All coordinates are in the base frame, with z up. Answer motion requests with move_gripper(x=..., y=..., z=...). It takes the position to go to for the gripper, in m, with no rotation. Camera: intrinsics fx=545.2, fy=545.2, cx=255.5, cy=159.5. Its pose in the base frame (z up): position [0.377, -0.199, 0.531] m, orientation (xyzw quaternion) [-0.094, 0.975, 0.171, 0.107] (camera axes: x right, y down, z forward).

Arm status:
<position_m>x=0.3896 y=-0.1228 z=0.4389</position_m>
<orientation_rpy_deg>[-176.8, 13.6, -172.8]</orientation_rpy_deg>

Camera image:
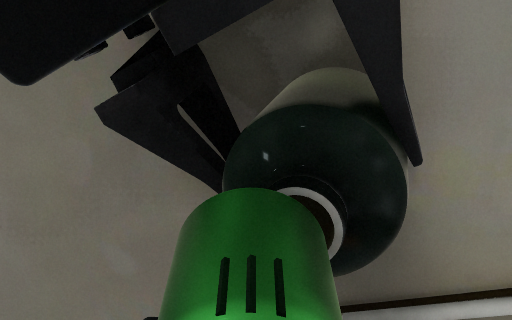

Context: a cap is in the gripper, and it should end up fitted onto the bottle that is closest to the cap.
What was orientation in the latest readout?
[-176.8, 13.6, -172.8]
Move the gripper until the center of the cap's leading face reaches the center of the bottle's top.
move_gripper(x=0.3816, y=-0.1210, z=0.4178)
